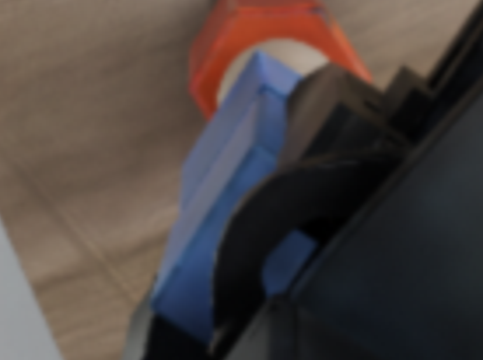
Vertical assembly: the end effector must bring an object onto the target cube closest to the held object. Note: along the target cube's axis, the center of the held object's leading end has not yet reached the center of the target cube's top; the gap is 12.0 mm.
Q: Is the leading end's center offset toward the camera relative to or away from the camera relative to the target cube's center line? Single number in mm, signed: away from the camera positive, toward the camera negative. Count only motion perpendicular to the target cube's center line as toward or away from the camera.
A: -1.7
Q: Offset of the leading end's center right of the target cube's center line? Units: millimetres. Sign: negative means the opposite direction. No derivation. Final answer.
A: -0.5
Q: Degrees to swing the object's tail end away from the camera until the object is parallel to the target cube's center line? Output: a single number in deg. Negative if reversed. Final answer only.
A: 2
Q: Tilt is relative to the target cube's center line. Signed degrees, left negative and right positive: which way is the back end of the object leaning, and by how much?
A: -4°
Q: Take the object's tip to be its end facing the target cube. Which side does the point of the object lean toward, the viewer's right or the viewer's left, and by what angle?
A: The viewer's right, 4°
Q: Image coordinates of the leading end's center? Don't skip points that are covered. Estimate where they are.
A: [287, 207]
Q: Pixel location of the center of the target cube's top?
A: [287, 191]
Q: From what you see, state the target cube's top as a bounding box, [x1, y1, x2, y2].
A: [175, 80, 399, 299]
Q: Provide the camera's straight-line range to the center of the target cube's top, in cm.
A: 19.7 cm
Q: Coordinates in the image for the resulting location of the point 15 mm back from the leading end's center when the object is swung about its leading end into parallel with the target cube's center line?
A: [295, 243]
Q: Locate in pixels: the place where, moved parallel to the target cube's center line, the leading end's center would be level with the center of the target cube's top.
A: [282, 183]
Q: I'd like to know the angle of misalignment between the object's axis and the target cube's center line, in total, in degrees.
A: 5°
